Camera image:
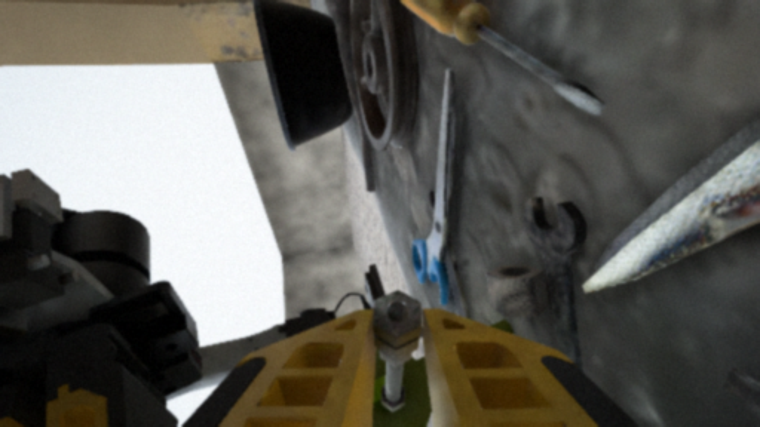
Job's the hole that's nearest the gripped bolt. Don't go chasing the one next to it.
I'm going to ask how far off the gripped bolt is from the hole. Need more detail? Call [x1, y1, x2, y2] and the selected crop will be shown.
[350, 277, 500, 427]
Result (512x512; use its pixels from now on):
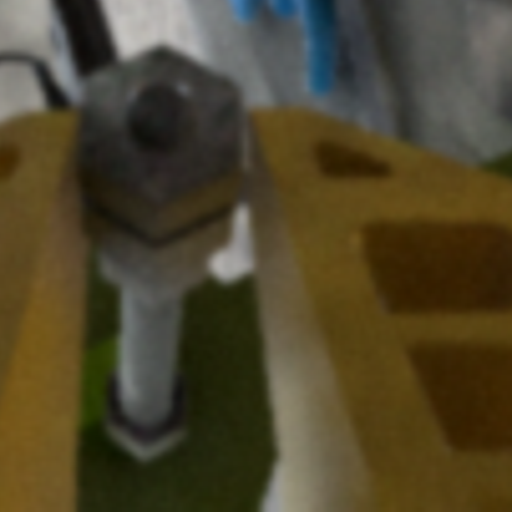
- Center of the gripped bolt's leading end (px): [146, 410]
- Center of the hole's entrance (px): [121, 396]
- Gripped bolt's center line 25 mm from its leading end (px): [149, 328]
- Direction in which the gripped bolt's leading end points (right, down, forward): [0.01, 0.74, 0.68]
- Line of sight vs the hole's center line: 17 degrees
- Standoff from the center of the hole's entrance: 6 mm
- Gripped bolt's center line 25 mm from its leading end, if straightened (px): [149, 333]
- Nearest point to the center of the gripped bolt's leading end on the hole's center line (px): [121, 380]
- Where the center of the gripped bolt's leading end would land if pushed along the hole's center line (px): [145, 425]
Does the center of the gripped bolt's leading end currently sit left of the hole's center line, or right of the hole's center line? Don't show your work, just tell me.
Right
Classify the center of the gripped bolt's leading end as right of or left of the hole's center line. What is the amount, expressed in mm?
3 mm right
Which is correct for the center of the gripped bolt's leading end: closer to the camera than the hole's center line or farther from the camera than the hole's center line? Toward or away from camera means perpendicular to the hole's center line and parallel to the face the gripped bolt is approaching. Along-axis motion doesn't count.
Closer
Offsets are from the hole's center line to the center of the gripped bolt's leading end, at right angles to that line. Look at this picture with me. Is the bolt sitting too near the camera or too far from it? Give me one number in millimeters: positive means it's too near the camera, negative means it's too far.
+3 mm
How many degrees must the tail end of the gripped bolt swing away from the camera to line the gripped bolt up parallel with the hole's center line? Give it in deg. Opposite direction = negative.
-1
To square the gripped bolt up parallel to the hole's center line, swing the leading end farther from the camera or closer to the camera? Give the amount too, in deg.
1 degree farther
